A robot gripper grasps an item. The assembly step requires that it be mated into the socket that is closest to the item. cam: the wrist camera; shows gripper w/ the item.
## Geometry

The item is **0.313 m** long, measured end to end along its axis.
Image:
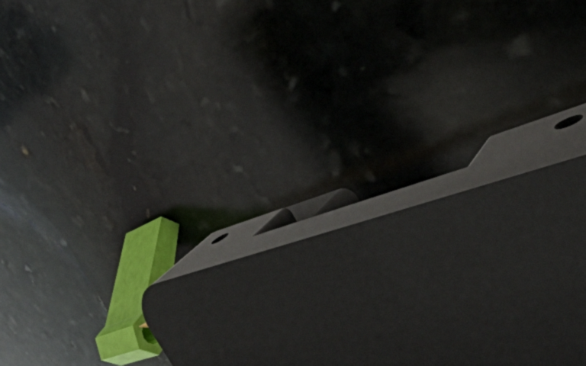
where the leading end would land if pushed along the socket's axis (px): [137, 327]
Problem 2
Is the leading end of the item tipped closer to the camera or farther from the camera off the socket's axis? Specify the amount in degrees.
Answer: Unclear from this view: probably between 34° closer and 5° farther. A closer look or another angle would help.
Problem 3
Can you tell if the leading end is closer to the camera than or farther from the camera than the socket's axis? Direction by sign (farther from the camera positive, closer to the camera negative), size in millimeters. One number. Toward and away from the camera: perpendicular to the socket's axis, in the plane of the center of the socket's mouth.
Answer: -6
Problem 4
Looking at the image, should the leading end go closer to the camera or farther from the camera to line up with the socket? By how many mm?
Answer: 6 mm farther
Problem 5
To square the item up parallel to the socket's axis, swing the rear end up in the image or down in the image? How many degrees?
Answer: Hard to tell from this view: somewhere between 32° up and 6° down. I'd look again from closer, or from another side.
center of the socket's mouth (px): [152, 331]
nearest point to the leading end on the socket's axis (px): [153, 331]
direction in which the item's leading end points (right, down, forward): [-0.71, 0.27, 0.65]
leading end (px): [139, 326]
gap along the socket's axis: 1 mm
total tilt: 3°
